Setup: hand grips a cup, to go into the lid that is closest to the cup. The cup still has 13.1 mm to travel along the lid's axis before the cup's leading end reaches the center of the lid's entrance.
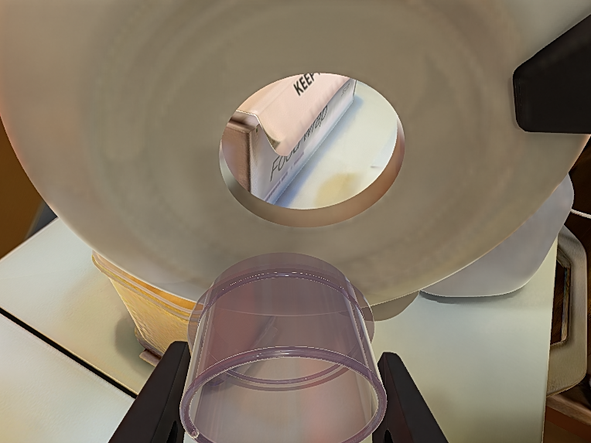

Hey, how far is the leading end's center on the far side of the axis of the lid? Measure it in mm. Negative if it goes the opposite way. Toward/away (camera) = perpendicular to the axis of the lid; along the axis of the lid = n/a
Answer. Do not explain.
33
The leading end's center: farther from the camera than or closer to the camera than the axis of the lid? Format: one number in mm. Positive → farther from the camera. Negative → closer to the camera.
33
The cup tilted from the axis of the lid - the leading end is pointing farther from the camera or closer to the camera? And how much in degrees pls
farther, 9 deg
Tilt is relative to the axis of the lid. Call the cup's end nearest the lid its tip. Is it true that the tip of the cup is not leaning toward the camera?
Yes
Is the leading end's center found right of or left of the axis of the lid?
left
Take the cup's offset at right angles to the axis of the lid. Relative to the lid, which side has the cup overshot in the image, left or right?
Left
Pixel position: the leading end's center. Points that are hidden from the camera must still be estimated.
[281, 310]
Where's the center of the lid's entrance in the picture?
[315, 178]
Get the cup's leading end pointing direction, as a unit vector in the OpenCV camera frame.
[-0.06, -0.58, 0.81]
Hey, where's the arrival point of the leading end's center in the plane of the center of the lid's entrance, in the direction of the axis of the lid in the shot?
[279, 271]
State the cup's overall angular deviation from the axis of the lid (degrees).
9 deg
